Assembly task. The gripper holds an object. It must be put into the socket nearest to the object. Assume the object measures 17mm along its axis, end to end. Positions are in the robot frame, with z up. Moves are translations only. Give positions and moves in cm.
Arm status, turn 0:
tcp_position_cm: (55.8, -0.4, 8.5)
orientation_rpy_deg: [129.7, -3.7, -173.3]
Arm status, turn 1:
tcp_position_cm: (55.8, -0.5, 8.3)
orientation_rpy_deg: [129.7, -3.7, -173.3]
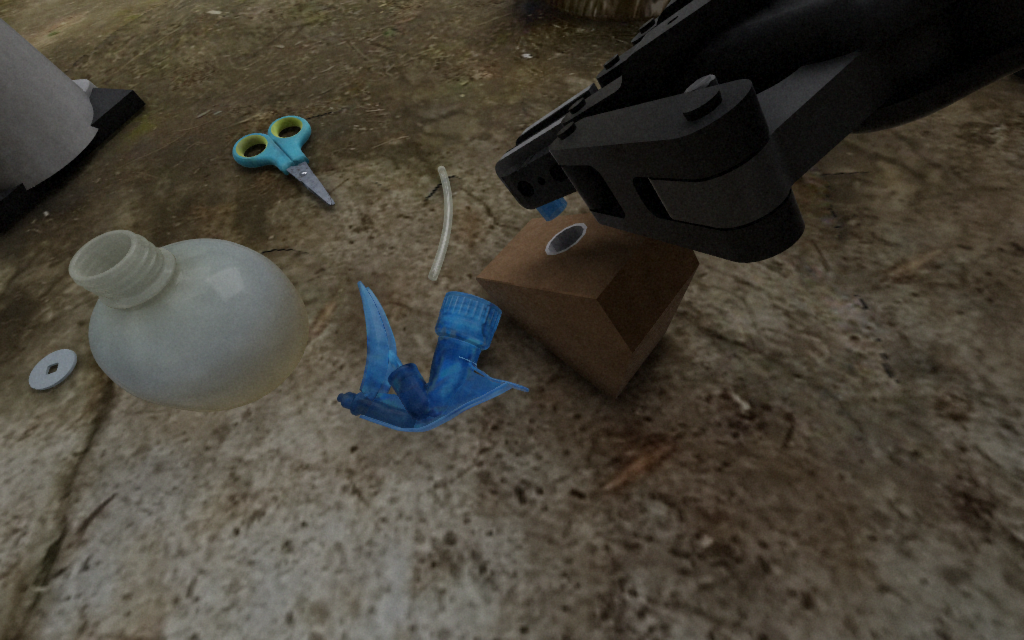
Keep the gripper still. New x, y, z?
(55.8, -0.5, 8.3)
